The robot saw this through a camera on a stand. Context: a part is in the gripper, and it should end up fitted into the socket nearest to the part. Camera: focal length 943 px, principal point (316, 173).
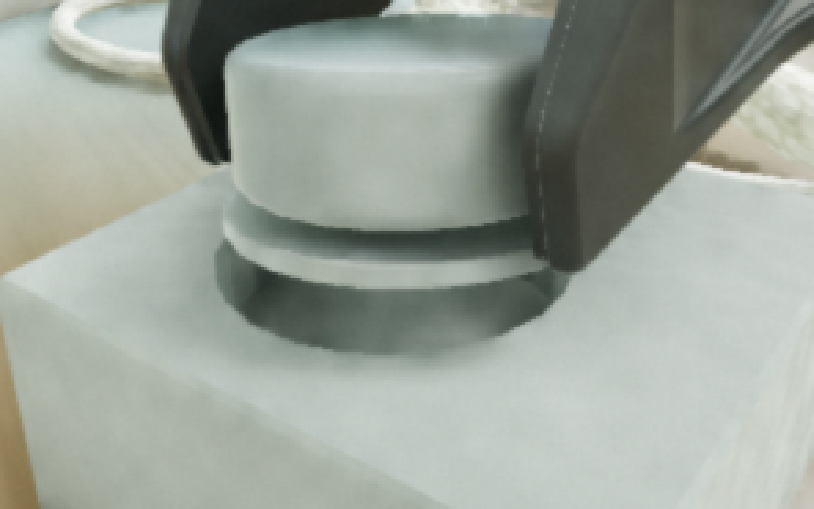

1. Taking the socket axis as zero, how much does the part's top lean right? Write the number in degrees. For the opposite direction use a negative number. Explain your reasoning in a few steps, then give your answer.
Leading end at (414, 212)
10 mm back along its center line: (411, 89)
If it were straight, that would be at (414, 93)
The difference has a component of 2.9 px left
At about 13.18 px/mm, that's 2.9 / 13.18 = 0.2 mm
Its top leans asin(0.2 / 10) = 1° that way, so its leading end points right
=> -1
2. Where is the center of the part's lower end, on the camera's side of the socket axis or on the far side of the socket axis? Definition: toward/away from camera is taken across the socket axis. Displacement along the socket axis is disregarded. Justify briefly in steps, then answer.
Leading end at (414, 212), socket at (393, 249)
Gap along the axis ≈ 5.9 mm
Pushed straight in, it lands at (414, 275)
Its miss has a component of 26.5 px towards the camera
Scale that way ≈ 5.86 px/mm
Offset = 26.5 / 5.86 = 4.5 mm
=> Camera's side
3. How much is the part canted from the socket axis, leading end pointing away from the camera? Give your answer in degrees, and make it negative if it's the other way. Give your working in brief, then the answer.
If it were straight, the part would be seen about 63° from end-on
It's seen about 70° from end-on
Its top leans 70 - 63 = 7° away from the camera, so its leading end points towards the camera
=> -7
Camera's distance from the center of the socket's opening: 8.3 cm
